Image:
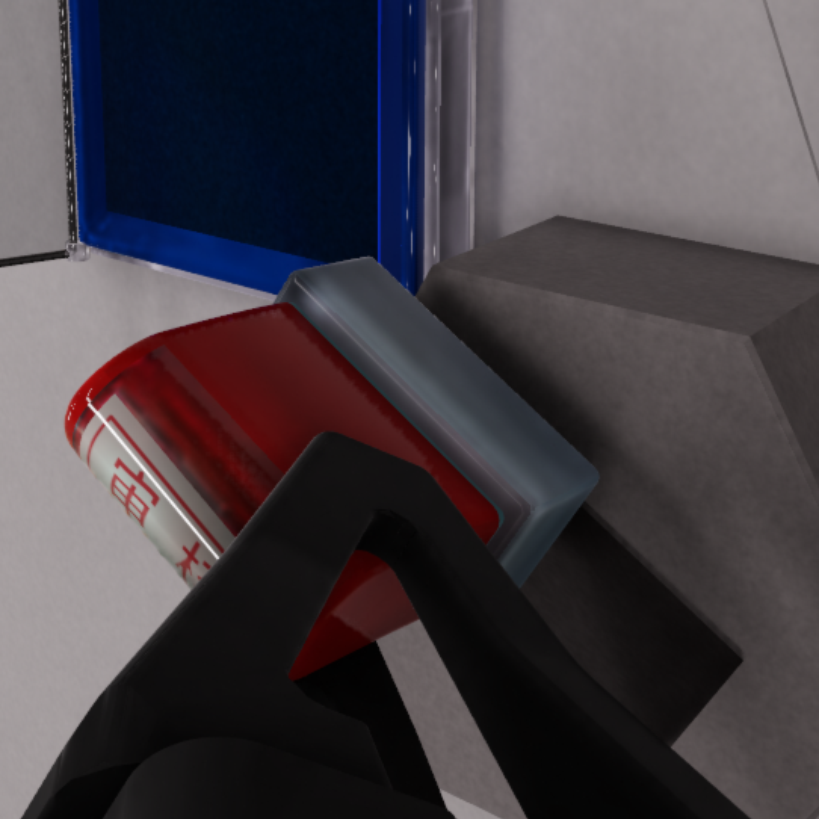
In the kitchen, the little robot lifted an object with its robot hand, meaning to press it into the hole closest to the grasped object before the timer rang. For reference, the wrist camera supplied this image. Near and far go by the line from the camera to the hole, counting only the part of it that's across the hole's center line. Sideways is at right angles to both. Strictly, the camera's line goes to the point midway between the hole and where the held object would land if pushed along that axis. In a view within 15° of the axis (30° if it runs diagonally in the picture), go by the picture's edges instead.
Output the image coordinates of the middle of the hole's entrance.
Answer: (568, 586)
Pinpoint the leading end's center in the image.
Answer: (438, 421)
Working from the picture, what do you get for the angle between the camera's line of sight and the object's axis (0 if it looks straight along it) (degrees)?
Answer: 35°
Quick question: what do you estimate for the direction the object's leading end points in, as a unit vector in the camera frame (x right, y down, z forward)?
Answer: [0.58, -0.05, 0.82]
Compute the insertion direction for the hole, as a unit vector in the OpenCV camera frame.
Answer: [0.62, -0.17, 0.77]
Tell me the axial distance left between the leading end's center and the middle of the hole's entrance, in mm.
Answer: 12 mm
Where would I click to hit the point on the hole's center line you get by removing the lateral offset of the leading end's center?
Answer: (522, 621)
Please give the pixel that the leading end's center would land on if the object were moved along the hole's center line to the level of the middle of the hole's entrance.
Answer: (486, 395)
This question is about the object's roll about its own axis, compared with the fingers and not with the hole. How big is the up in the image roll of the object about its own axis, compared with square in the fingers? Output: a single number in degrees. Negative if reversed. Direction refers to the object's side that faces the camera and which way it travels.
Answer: 0
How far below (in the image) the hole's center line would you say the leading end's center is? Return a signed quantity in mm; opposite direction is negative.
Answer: -28
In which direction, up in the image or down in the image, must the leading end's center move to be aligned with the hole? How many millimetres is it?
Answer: Down, 28 mm
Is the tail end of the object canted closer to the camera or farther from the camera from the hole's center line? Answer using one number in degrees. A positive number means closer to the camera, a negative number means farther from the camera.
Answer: 7
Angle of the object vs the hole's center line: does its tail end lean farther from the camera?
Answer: No
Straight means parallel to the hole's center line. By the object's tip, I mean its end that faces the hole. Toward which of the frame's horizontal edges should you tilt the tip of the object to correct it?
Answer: Toward the top edge
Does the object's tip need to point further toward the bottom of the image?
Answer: No
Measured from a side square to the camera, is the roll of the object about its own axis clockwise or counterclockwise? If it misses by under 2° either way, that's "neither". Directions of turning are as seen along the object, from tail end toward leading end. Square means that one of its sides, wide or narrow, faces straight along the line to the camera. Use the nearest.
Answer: Counterclockwise
